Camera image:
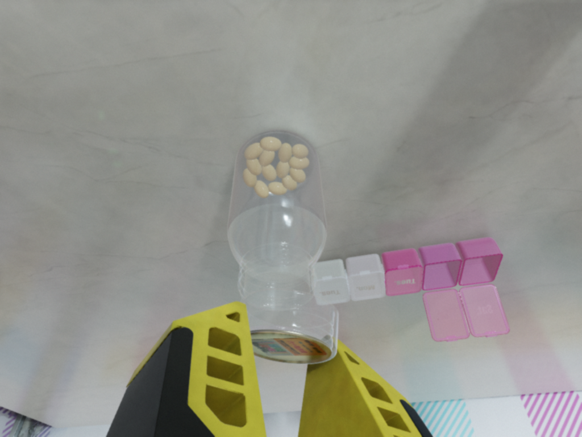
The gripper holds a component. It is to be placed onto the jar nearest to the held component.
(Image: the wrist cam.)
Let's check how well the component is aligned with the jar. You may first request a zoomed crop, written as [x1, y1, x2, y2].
[210, 200, 400, 390]
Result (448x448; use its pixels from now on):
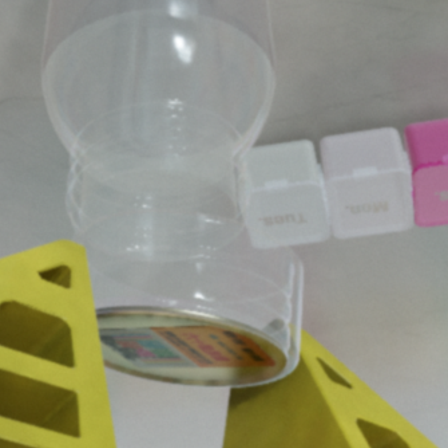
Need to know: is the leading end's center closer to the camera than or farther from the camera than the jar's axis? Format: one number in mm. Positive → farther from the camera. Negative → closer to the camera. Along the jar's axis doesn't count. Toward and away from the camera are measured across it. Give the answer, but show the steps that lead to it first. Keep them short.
Leading end at x=186, y=261, jar at x=158, y=219
Gap along the axis ≈ 14.9 mm
Pushed straight on, it lands at x=184, y=185
Its miss has a component of 33.7 px closer to the camera
Scale that way ≈ 2.94 px/mm
Offset = 33.7 / 2.94 = 11.5 mm
So: -11.5
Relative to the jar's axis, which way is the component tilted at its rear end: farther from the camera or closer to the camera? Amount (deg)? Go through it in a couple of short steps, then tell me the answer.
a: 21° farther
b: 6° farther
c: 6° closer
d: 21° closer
Leading end at x=186, y=261
10 mm back along its center line: x=179, y=320
If it were straight, that would be at x=187, y=318
The difference has a component of 2.8 px farther from the camera
At about 2.75 px/mm, that's 2.8 / 2.75 = 1.0 mm
Its rear end leans asin(1.0 / 10) = 6° that way, so its leading end points closer to the camera
So: b
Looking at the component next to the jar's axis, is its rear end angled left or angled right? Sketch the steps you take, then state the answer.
Leading end at x=186, y=261
10 mm back along its center line: x=179, y=320
If it were straight, that would be at x=187, y=318
The difference has a component of 8.7 px left
At about 6.27 px/mm, that's 8.7 / 6.27 = 1.4 mm
Its rear end leans asin(1.4 / 10) = 8° that way, so its leading end points right
So: left
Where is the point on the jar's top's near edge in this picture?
x=157, y=169
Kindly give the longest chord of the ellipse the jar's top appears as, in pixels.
178
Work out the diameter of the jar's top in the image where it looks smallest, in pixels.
93
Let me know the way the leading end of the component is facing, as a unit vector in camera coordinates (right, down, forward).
[0.12, -0.80, 0.59]
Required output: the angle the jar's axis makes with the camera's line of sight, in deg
59
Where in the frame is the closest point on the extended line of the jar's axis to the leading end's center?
x=158, y=293
